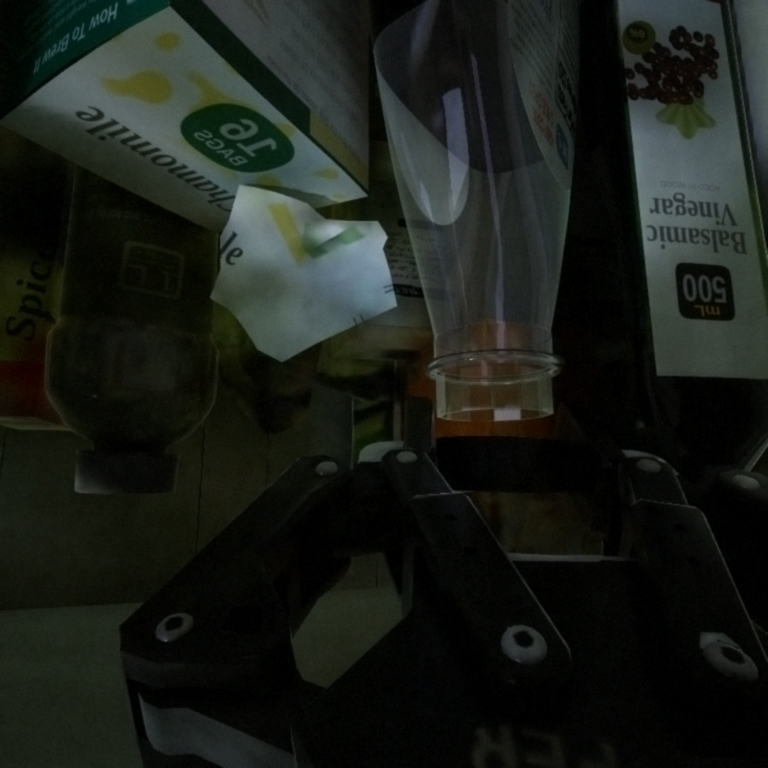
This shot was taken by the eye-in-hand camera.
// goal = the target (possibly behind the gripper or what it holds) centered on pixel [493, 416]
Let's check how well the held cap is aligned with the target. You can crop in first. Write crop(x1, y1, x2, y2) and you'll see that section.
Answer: crop(410, 340, 610, 540)
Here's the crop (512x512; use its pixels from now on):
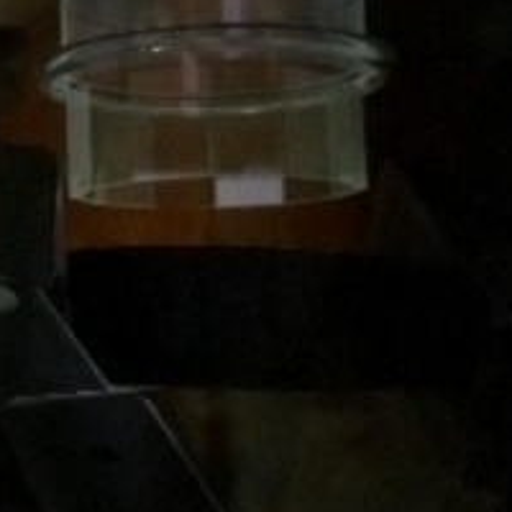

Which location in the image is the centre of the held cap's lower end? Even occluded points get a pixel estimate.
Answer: x=219, y=254

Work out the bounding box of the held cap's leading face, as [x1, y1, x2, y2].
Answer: [56, 243, 389, 263]

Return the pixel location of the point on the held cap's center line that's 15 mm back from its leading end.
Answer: x=221, y=384

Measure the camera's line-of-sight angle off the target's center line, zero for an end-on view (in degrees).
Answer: 83°

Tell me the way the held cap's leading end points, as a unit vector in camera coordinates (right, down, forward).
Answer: [0.02, -0.99, 0.16]

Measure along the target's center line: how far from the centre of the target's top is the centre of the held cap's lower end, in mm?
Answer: 6.4 mm

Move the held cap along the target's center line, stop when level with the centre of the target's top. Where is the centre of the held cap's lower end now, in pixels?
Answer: x=217, y=201

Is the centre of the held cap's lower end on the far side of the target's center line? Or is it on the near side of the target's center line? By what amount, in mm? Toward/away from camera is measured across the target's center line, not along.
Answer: Can't tell exactly from this view: somewhere between 1.0 mm to the near side and 10.0 mm to the far side. I'd look again from closer, or from another side.

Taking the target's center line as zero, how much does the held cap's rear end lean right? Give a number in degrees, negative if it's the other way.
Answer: -1

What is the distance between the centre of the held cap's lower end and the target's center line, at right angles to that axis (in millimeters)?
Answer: 6.5 mm
